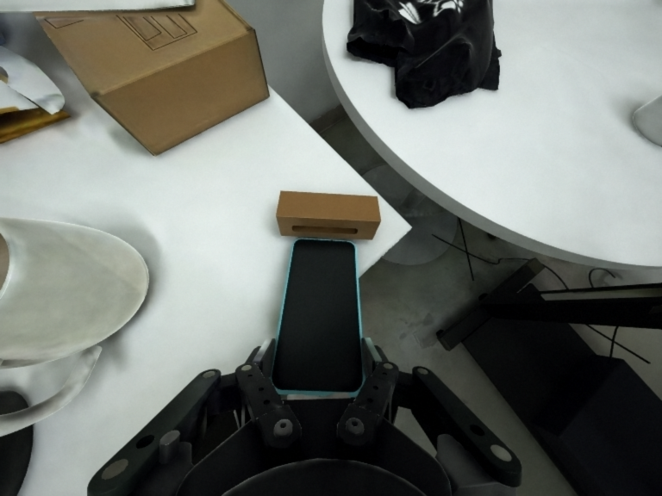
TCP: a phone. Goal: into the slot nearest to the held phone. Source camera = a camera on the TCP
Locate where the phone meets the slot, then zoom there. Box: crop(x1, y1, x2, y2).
crop(190, 190, 450, 450)
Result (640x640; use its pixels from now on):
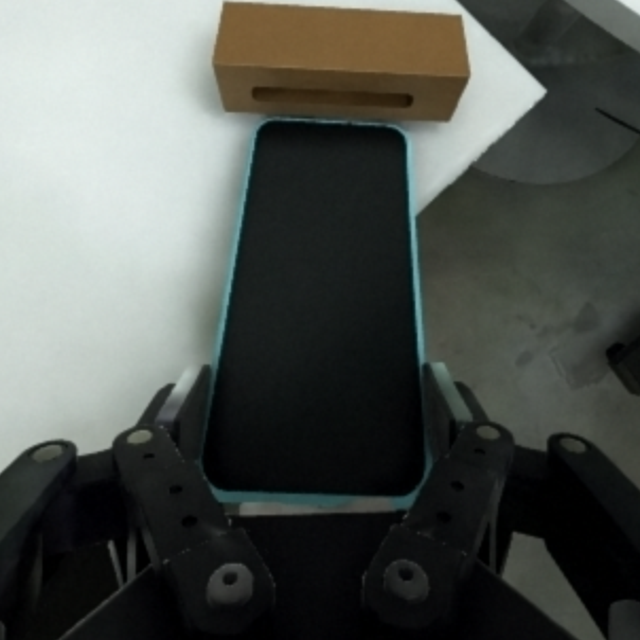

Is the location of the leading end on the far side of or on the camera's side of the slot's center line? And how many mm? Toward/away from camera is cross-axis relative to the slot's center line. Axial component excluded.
far side, 10.7 mm

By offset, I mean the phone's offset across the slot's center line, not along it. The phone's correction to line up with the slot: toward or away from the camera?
Toward

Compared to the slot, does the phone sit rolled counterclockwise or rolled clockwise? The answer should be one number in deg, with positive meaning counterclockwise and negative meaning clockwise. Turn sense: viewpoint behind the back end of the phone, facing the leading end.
1

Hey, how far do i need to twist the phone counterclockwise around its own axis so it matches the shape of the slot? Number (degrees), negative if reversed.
-1

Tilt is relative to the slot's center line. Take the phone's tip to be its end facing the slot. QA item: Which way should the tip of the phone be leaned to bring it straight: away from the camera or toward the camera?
The tip should be leaned 5° toward the camera.

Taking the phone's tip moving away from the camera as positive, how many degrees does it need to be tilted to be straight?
-5°
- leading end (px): (332, 124)
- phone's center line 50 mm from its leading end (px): (327, 222)
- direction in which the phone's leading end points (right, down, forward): [0.02, -0.81, 0.59]
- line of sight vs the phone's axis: 52 deg
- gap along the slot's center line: 7.4 mm
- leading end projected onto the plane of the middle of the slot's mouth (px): (332, 111)
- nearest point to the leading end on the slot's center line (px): (332, 111)
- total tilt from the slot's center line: 5 deg
